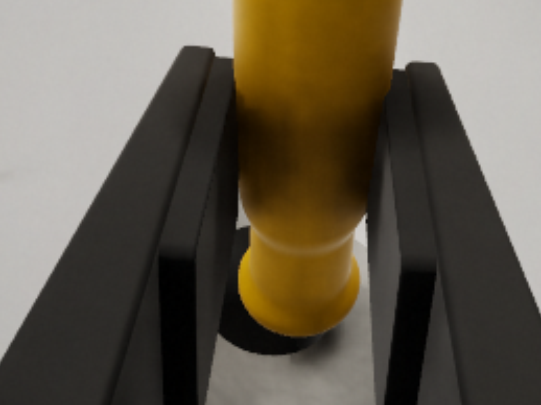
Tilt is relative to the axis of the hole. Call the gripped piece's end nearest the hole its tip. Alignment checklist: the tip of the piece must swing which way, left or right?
left
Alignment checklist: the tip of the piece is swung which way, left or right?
right
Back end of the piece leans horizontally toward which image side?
Left
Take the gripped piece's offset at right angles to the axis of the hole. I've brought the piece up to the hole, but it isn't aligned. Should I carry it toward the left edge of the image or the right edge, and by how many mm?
The left edge, 4.2 mm
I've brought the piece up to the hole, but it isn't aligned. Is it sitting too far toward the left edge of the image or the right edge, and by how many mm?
The right edge, 4.2 mm
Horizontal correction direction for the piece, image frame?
left
